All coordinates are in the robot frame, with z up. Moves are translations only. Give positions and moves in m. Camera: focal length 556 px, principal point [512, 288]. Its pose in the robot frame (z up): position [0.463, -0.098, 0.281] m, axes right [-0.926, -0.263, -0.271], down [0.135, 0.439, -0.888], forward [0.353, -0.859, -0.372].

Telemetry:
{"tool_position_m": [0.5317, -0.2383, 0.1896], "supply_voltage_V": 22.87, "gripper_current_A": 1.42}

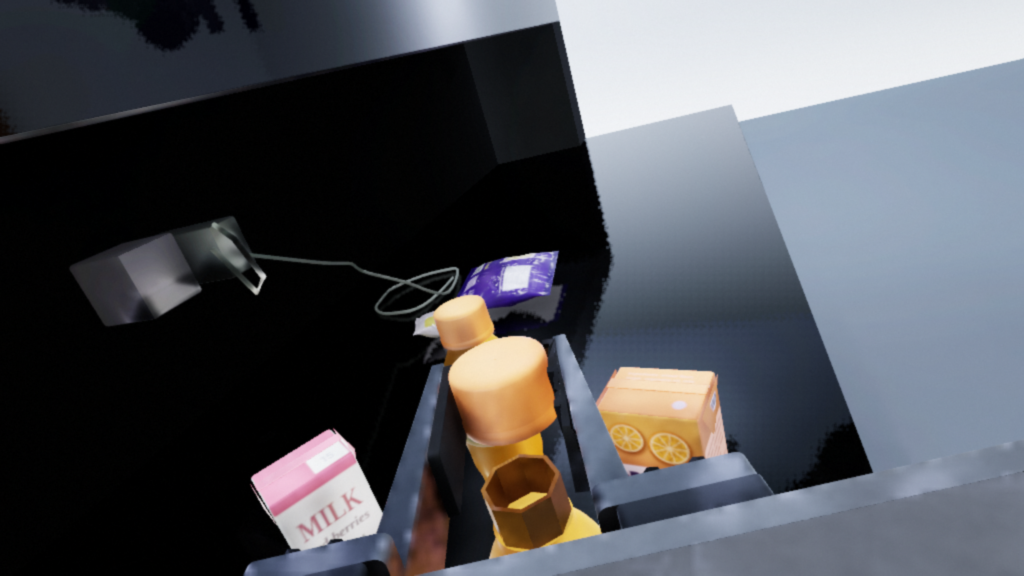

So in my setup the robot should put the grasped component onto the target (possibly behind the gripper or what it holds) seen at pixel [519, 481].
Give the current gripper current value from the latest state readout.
1.42 A

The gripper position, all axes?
[0.5317, -0.2383, 0.1896]

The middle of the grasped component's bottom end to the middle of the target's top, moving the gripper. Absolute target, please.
[0.5336, -0.2317, 0.1683]
